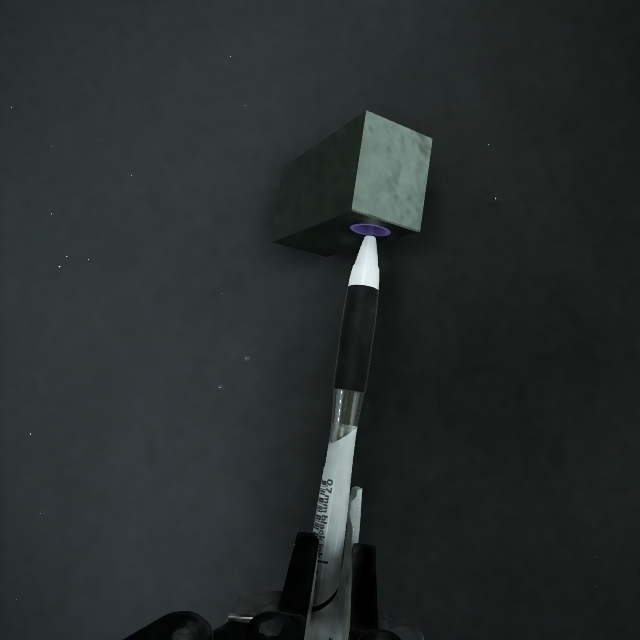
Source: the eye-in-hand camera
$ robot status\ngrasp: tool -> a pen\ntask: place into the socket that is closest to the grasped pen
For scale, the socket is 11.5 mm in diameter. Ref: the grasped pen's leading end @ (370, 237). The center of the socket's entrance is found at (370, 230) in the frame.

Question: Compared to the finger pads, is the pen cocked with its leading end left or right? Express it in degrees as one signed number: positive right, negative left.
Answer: 1

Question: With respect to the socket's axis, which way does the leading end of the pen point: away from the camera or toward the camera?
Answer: Away
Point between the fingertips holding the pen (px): (331, 566)
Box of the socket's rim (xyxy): [353, 225, 386, 235]
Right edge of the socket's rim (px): (386, 232)
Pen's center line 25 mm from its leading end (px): (360, 307)
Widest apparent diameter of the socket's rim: 33 px
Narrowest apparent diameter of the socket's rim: 9 px
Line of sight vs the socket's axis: 74 degrees
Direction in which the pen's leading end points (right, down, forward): [0.15, -0.97, 0.19]
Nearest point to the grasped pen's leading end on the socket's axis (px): (369, 239)
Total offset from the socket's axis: 2.3 mm
